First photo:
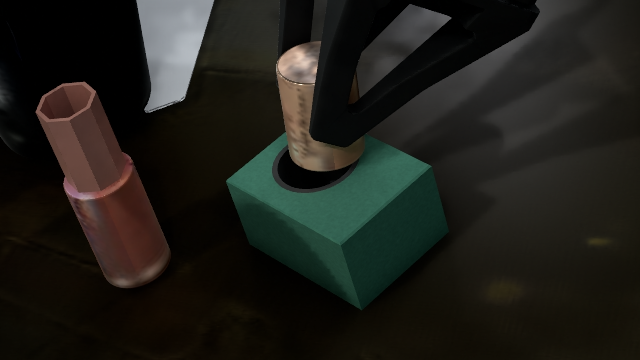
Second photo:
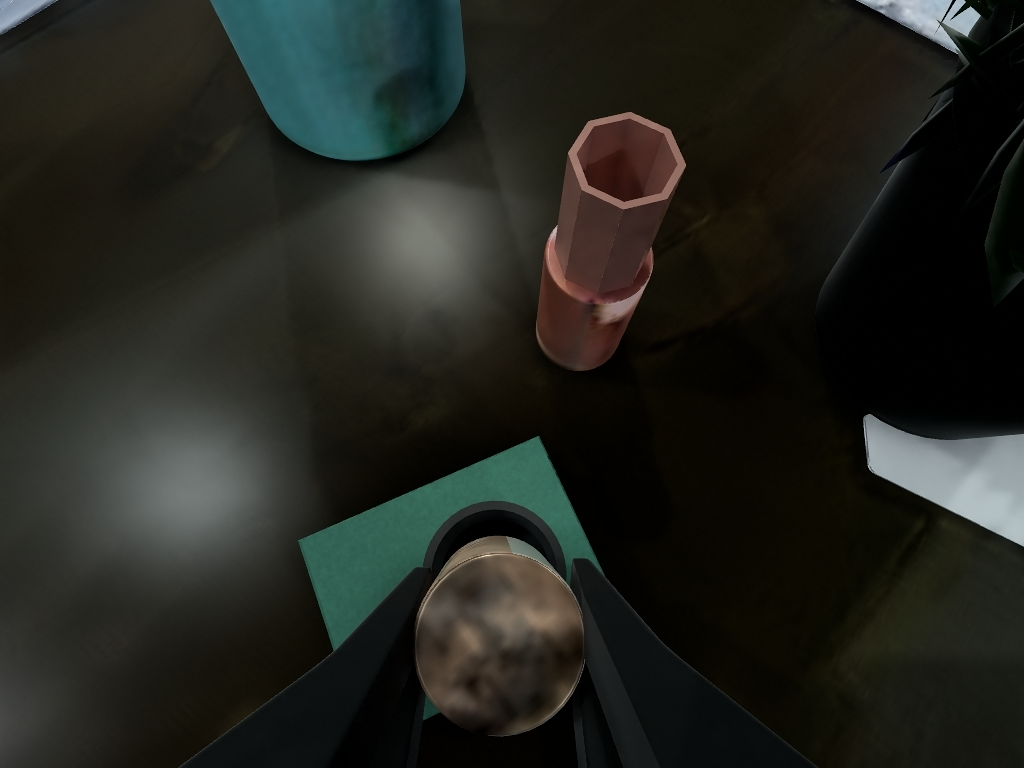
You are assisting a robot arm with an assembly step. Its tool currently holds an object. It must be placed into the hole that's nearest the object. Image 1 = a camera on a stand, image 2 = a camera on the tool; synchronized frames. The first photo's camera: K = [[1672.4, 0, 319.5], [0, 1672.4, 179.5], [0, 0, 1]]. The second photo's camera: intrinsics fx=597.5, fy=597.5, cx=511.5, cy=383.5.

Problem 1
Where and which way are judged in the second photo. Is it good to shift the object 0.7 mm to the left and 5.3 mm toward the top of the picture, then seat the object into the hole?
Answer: Not yet. Tilt the object's tail end 8 degrees toward the top of the picture, pivoting on its leading end. Then make that move, and guide it straight in.
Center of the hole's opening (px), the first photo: [315, 161]
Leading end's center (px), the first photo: [327, 149]
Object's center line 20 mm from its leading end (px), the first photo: [320, 101]
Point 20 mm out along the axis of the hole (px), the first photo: [301, 117]
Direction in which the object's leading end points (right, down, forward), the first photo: [0.12, 0.79, 0.61]
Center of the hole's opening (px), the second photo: [494, 573]
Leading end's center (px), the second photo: [497, 600]
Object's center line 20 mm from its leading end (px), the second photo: [498, 620]
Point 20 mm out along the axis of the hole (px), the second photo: [492, 571]
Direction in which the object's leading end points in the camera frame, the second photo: [-0.04, 0.18, 0.98]
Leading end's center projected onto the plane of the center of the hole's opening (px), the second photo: [497, 599]
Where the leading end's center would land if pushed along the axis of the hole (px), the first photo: [329, 154]
